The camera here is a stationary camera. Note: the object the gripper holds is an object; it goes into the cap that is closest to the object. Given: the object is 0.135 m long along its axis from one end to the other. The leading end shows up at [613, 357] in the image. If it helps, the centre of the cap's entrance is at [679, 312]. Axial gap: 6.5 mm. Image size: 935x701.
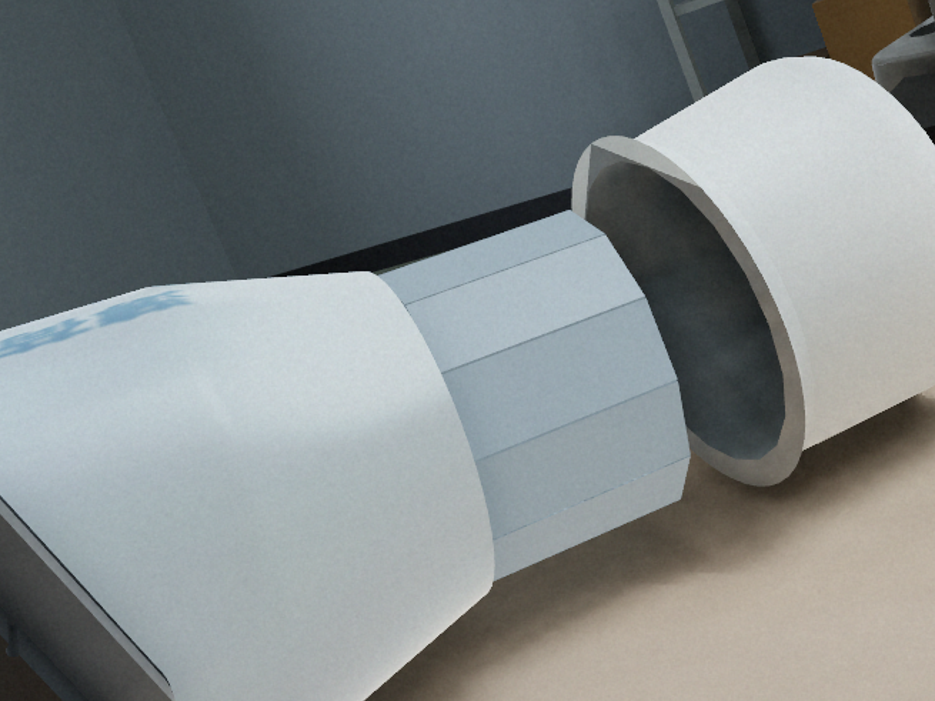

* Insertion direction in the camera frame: [0.80, -0.40, 0.44]
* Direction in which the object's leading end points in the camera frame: [0.87, -0.29, 0.39]
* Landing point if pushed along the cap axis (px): [663, 330]
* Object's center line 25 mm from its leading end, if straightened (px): [404, 471]

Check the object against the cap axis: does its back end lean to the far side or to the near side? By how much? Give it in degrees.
Far side, 3°

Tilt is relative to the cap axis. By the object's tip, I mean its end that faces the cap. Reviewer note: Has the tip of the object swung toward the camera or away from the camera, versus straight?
The tip has swung 3° toward the camera.

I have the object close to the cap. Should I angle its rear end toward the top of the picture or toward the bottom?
Bottom

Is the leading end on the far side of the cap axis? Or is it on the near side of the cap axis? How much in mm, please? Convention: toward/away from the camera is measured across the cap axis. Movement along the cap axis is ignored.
Far side, 5.7 mm

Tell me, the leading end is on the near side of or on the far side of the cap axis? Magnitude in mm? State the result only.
Far side, 5.7 mm
